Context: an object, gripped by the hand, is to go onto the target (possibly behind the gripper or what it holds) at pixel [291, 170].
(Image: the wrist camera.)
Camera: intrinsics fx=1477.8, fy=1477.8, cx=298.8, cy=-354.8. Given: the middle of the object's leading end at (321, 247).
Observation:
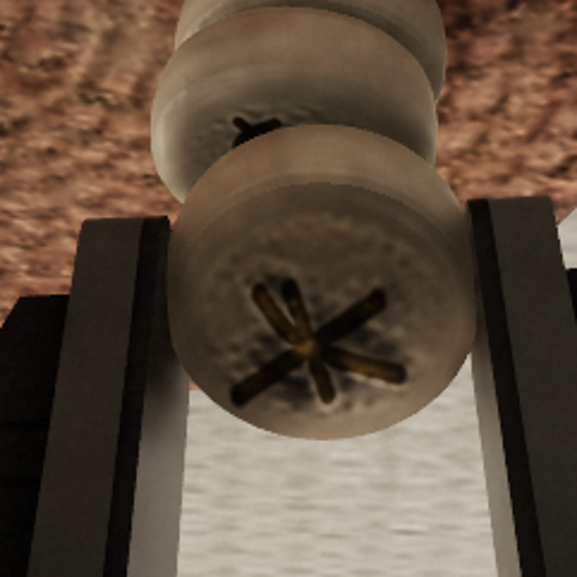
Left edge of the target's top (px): (150, 161)
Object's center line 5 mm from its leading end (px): (321, 286)
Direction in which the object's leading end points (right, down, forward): [0.01, -0.26, 0.97]
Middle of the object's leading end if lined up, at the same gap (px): (287, 242)
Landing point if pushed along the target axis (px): (324, 174)
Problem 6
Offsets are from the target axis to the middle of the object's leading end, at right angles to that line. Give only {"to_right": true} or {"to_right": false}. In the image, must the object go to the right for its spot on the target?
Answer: {"to_right": false}
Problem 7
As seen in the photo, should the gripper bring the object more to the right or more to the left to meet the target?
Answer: It should bring it more to the left.
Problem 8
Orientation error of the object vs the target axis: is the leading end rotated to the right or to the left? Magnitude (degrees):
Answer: Left, 1°
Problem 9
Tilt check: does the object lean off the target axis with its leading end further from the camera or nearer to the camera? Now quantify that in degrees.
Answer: Further, 21°
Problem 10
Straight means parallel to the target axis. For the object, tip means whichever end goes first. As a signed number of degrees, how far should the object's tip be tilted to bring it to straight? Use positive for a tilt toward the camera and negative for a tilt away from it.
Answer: +21°
